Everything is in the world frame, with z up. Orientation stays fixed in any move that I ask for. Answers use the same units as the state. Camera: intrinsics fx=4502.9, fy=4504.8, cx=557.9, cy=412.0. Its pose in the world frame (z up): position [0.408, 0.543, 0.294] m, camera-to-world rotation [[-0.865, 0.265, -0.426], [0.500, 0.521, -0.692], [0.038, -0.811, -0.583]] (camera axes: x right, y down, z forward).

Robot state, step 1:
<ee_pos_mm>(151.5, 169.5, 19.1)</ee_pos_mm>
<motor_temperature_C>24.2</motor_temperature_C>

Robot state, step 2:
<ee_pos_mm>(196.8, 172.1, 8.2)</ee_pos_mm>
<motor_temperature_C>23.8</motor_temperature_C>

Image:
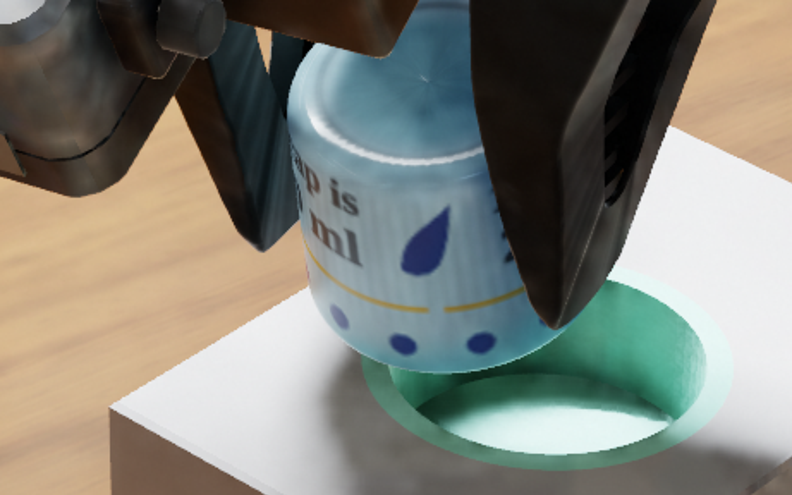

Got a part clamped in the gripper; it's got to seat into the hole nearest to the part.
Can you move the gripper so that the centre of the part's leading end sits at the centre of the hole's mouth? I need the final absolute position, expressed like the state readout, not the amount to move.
(188.2, 178.8, -3.0)
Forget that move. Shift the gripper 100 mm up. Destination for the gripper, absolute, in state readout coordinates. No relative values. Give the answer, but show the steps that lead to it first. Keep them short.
Now at (196.8, 172.1, 8.2)
Move by (0.0, 0.0, 100.0)
x: 196.8 + 0.0 = 196.8
y: 172.1 + 0.0 = 172.1
z: 8.2 + 100.0 = 108.2
Final answer: (196.8, 172.1, 108.2)
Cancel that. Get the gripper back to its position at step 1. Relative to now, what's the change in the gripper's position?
(-45.3, -2.6, 10.9)
